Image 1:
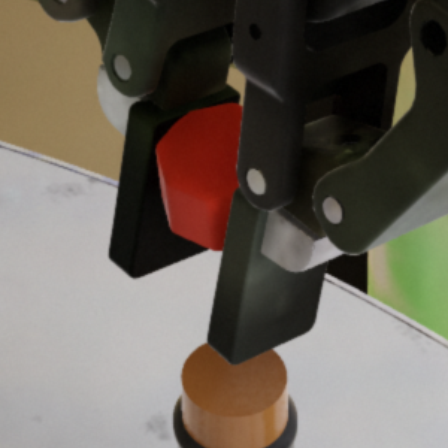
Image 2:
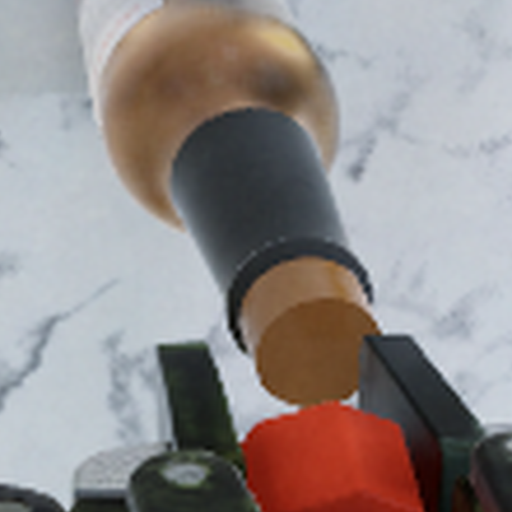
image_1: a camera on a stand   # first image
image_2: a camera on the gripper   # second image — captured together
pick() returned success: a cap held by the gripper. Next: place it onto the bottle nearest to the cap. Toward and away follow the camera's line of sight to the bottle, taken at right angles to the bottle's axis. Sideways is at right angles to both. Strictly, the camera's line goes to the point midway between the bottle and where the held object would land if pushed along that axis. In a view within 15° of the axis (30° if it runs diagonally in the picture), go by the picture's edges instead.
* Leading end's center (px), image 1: (229, 199)
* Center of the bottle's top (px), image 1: (234, 376)
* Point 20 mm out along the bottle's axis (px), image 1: (233, 304)
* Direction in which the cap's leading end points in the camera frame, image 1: [0.02, 0.61, 0.79]
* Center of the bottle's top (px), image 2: (319, 355)
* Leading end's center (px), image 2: (313, 474)
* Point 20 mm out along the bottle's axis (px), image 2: (350, 435)
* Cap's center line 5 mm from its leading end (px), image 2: (321, 504)
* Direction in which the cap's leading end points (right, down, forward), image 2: [-0.06, -0.65, 0.75]
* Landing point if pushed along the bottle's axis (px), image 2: (262, 320)
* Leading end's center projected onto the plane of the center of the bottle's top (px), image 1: (230, 331)
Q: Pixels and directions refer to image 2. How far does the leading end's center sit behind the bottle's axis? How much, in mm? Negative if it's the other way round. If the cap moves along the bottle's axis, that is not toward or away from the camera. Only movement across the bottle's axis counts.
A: -9.6
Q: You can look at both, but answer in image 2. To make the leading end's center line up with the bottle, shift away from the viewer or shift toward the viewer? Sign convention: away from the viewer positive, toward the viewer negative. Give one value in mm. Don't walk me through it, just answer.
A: 9.6
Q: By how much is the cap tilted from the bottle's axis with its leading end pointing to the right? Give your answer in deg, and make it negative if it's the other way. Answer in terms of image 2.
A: 2.6
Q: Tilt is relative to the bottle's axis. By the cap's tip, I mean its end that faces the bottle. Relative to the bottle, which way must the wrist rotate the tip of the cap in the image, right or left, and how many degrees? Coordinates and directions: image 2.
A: Left, 2.6 degrees
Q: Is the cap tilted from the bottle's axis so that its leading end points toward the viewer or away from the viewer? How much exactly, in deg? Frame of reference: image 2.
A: Toward, 5.9 degrees
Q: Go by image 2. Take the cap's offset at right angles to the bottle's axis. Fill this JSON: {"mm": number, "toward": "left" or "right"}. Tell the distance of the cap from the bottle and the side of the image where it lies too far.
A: {"mm": 6.3, "toward": "left"}
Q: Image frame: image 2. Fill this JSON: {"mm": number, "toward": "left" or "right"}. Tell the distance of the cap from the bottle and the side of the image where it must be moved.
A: {"mm": 6.3, "toward": "right"}
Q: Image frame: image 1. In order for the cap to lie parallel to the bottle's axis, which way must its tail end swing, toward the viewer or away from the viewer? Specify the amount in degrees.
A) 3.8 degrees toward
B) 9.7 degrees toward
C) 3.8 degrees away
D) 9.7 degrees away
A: C
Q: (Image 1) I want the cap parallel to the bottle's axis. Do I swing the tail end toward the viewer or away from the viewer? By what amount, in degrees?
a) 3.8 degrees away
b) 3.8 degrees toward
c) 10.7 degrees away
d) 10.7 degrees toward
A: a
